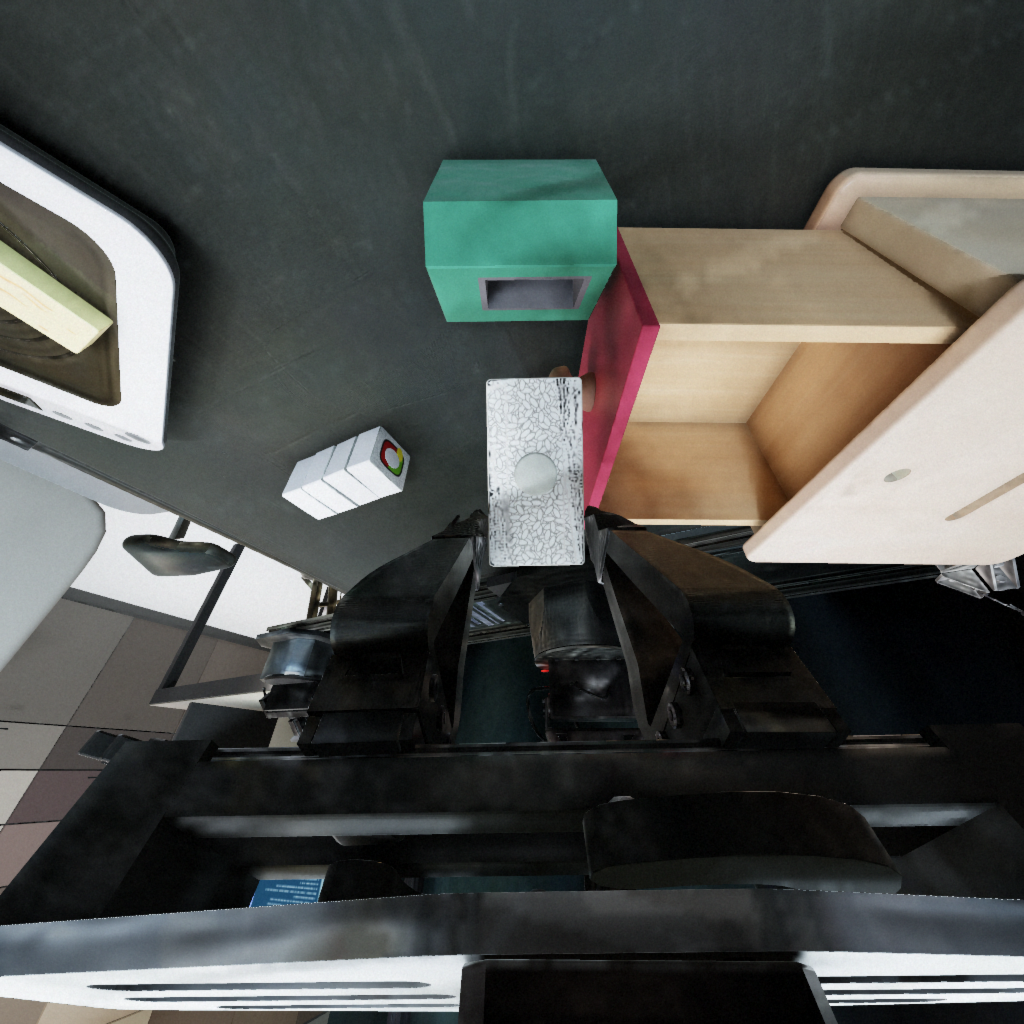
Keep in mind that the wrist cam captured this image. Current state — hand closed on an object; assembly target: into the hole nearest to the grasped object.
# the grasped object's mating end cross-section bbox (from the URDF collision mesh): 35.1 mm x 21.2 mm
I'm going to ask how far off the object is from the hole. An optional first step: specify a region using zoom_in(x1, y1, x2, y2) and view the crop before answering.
zoom_in(300, 220, 780, 700)
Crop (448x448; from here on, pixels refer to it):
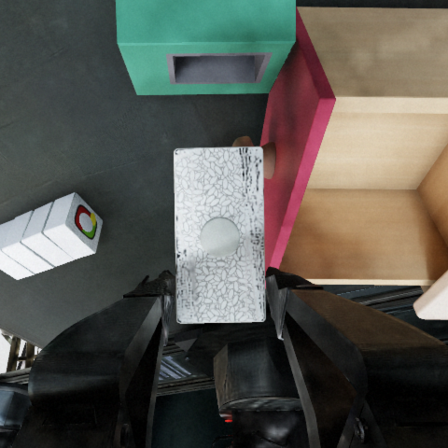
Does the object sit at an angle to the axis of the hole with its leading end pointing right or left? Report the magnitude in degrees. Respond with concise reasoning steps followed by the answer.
Leading end at x=217, y=153
50 mm back along its center line: x=219, y=272
If it were straight, that would be at x=218, y=272
The difference has a component of 0.4 px right
At about 2.32 px/mm, that's 0.4 / 2.32 = 0.2 mm
Its back end leans asin(0.2 / 50) = 0° that way
So: 0 deg
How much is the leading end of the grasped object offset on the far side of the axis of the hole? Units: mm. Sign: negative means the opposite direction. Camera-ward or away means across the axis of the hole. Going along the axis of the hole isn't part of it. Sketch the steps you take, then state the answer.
Leading end at x=217, y=153, hole at x=217, y=69
Gap along the axis ≈ 34.6 mm
Pushed straight in, it lands at x=215, y=66
Its miss has a component of 3.0 px closer to the camera
Scale that way ≈ 1.24 px/mm
Offset = 3.0 / 1.24 = 2.4 mm
So: -2.4
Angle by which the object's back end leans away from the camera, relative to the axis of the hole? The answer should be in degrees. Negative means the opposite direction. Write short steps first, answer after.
If it were straight, the object would be seen about 76° from end-on
It's seen about 76° from end-on
Its back end leans 76 - 76 = 0°
So: 0
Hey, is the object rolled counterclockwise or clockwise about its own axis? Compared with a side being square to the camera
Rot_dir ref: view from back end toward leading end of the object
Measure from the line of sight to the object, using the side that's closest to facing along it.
Clockwise
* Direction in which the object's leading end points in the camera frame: [-0.02, -1.00, -0.10]
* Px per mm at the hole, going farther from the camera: 1.2
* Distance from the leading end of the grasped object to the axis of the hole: 2.4 mm
